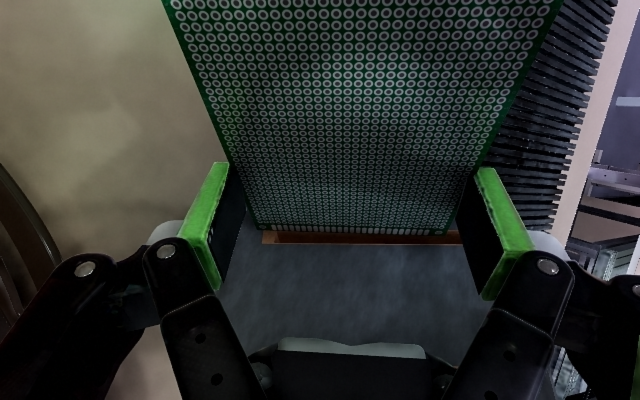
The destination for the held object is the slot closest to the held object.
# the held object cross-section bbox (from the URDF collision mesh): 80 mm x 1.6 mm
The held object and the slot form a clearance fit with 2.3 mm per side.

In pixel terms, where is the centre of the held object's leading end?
[349, 231]
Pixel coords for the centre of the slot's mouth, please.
[372, 237]
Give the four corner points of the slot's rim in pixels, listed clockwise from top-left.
[275, 230], [473, 231], [476, 244], [274, 243]
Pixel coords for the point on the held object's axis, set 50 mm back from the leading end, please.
[351, 156]
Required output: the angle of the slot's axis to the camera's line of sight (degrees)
27.4°
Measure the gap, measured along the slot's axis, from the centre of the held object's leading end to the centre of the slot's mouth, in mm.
1.5 mm
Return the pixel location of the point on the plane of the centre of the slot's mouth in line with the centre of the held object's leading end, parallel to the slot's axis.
[349, 233]
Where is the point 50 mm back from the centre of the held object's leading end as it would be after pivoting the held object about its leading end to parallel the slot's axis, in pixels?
[349, 156]
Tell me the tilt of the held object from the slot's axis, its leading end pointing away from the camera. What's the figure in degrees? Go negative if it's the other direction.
0.1
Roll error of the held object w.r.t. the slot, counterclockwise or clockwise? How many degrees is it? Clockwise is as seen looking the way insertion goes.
Clockwise, 1.4°
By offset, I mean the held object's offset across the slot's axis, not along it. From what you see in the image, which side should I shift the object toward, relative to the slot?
The right
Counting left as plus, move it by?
-10.2 mm
